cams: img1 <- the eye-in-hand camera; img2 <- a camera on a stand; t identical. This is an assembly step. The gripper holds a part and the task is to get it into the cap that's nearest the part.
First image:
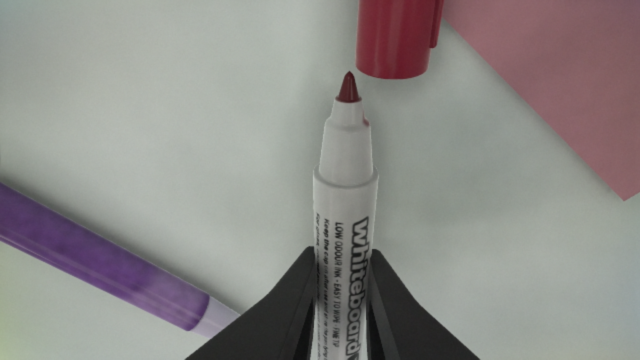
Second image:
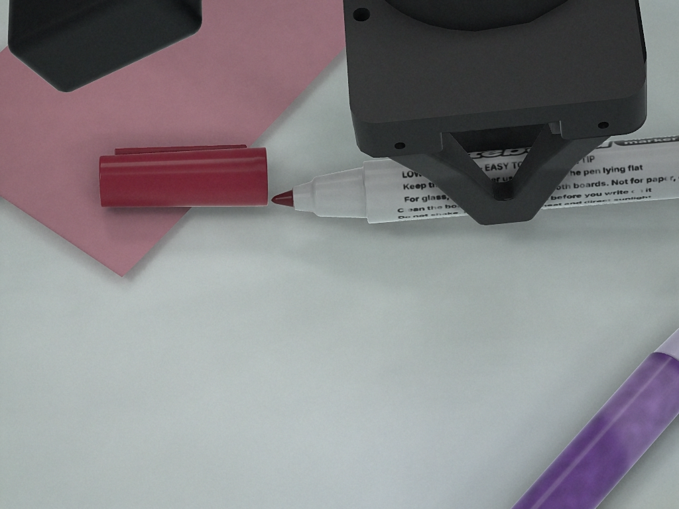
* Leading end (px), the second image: (270, 200)

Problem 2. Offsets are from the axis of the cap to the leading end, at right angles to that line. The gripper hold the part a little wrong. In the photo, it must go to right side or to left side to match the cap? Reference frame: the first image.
Right side
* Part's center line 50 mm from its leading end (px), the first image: (342, 246)
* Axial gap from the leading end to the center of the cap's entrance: 0.6 mm
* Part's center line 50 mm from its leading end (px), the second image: (460, 184)

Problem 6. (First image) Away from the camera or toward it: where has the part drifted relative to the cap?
Toward it

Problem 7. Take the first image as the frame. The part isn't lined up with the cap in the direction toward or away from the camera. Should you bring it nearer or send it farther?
Farther
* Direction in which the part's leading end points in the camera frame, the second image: [-1.00, 0.08, 0.04]
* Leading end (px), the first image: (349, 70)
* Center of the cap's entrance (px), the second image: (266, 176)
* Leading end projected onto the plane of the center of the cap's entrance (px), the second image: (268, 200)
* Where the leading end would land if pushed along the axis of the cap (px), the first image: (349, 67)
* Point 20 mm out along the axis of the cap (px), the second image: (342, 174)
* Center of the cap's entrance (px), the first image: (391, 65)

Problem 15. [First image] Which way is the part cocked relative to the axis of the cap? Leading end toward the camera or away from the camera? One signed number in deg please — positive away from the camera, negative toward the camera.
6
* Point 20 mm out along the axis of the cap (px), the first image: (383, 144)
